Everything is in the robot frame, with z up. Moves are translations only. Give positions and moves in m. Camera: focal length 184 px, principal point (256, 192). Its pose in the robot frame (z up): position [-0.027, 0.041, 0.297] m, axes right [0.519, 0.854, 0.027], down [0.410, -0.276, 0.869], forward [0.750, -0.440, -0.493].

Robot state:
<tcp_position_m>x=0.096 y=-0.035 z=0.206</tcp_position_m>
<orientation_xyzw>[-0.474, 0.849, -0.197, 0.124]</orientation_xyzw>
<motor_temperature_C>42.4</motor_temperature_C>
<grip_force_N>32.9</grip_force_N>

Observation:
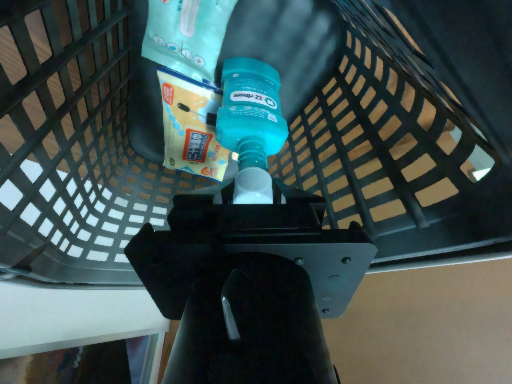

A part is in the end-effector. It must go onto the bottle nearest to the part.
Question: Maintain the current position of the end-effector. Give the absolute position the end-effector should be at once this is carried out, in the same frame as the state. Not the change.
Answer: x=0.096 y=-0.035 z=0.206
